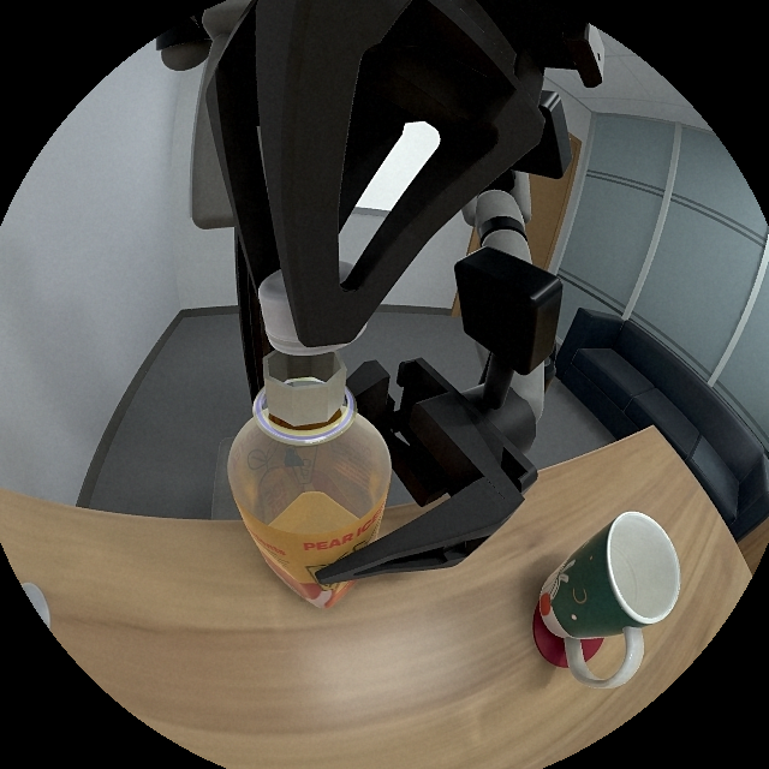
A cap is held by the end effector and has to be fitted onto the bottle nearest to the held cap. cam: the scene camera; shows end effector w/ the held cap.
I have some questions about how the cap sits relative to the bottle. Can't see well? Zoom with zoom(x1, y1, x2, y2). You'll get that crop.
zoom(230, 260, 390, 420)
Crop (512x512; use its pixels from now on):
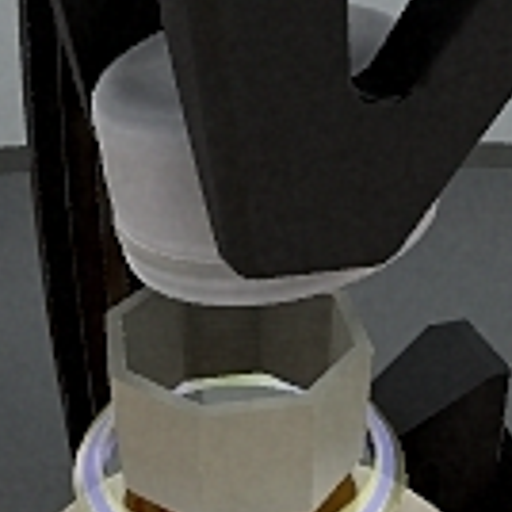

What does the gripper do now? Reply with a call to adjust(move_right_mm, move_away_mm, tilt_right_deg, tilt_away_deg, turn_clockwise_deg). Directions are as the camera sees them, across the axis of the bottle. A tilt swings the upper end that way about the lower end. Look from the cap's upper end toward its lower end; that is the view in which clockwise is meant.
adjust(-3.8, -11.5, 11, 3, 0)

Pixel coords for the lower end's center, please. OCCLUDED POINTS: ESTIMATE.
[278, 208]

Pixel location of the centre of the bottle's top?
[235, 329]

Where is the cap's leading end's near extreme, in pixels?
[282, 302]

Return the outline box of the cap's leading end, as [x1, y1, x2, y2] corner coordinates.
[124, 135, 438, 306]

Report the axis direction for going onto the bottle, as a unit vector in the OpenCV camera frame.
[-0.15, 0.78, 0.60]

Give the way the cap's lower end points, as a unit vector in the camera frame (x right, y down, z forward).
[0.03, 0.73, 0.68]

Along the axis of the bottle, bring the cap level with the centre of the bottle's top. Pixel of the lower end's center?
[277, 262]
